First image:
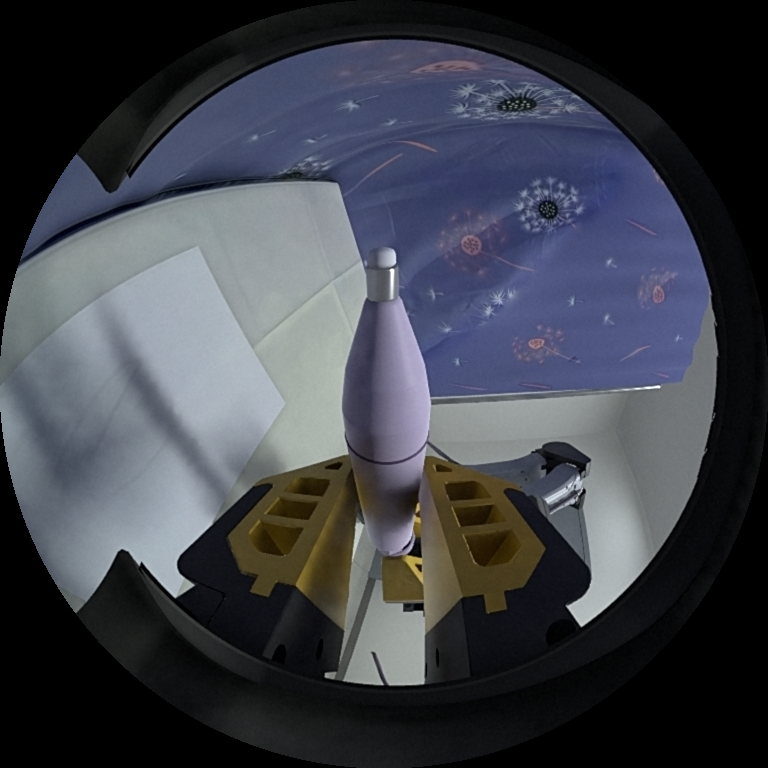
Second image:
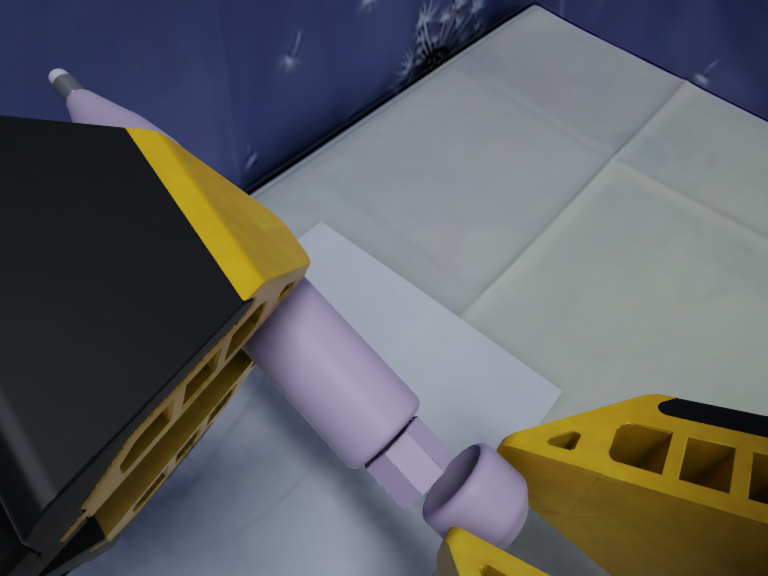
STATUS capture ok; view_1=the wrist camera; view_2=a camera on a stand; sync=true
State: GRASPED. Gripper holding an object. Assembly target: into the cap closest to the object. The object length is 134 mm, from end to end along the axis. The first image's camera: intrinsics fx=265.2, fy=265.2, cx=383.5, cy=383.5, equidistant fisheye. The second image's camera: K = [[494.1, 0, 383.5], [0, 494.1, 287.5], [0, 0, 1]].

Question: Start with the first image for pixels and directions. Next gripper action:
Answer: Tilt the object's rear end 5° down in the image, pivoting on its leading end. Move the object 2.7 mm right and 3.2 mm up in the image. Then guide it straight in.

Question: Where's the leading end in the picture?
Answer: [390, 540]

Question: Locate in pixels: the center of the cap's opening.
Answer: [395, 536]

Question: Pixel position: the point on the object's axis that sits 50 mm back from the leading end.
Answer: [388, 499]

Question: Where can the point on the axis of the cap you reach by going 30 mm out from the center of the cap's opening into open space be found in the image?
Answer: [395, 520]

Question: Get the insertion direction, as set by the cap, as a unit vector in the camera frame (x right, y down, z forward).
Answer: [0.03, 0.73, 0.68]

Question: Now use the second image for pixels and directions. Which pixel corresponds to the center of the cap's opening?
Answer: [452, 477]

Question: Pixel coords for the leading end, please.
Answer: [426, 479]

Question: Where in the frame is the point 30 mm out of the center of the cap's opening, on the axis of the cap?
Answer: [351, 384]

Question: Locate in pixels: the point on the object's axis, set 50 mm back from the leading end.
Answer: [275, 315]

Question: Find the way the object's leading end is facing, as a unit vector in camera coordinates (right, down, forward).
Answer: [0.69, 0.72, -0.12]

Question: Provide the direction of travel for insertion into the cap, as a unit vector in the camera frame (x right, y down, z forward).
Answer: [0.74, 0.67, -0.07]

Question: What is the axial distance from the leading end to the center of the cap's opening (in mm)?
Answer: 3.8 mm

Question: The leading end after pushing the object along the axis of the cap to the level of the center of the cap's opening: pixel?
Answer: [439, 492]

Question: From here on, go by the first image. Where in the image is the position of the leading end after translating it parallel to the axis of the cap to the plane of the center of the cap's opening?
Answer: [390, 541]
